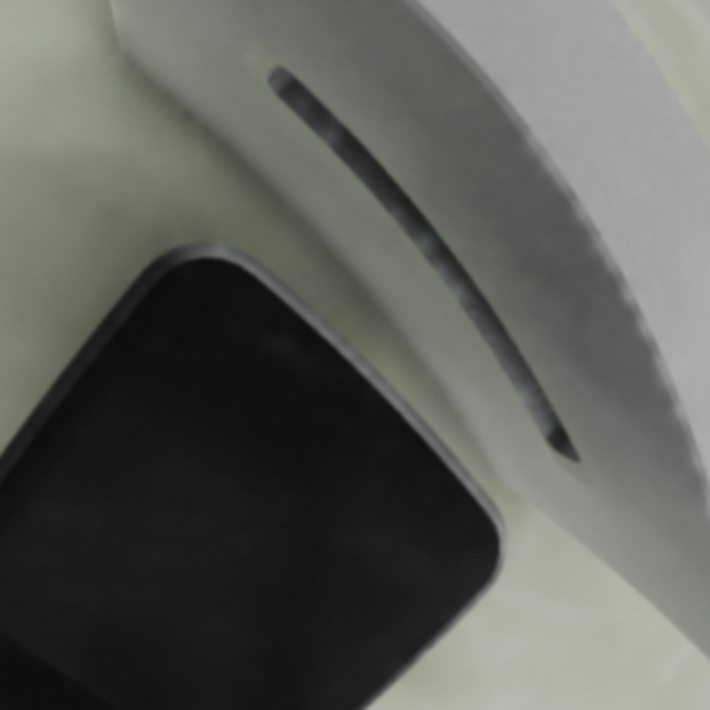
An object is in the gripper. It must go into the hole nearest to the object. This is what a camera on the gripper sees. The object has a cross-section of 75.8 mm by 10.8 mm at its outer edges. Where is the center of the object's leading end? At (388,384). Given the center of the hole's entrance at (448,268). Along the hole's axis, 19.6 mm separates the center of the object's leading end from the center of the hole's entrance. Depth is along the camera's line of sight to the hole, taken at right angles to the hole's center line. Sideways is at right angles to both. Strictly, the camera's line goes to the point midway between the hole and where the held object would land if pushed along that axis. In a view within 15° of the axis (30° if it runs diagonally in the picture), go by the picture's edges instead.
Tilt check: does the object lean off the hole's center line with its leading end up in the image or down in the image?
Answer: Up
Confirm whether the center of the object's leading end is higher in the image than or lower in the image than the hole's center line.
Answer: Lower
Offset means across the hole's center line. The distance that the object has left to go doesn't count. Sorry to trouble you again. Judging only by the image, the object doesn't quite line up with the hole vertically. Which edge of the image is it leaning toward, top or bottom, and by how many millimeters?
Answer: Bottom, 7.2 mm
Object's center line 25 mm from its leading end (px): (281,503)
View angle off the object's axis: 80°
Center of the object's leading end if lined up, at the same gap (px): (357,346)
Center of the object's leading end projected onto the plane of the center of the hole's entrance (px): (477,307)
